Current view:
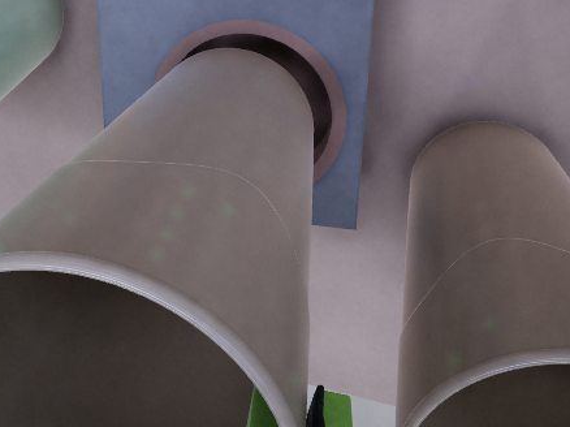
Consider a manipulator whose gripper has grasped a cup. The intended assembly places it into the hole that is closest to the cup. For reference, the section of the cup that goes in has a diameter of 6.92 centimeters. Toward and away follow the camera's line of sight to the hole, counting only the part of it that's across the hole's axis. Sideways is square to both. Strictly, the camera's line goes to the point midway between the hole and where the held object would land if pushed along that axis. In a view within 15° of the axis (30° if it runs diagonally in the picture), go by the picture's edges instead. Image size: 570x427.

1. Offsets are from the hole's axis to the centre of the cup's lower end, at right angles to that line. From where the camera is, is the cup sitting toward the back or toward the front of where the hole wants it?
back
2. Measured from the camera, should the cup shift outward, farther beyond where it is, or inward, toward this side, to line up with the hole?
Inward
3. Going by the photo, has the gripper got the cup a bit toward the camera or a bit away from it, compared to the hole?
A bit away from the camera, 3.4 mm.
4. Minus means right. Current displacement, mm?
3.4 mm
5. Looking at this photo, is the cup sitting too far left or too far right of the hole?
It's sitting too far left.
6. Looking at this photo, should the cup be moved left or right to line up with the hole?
It should be moved right.
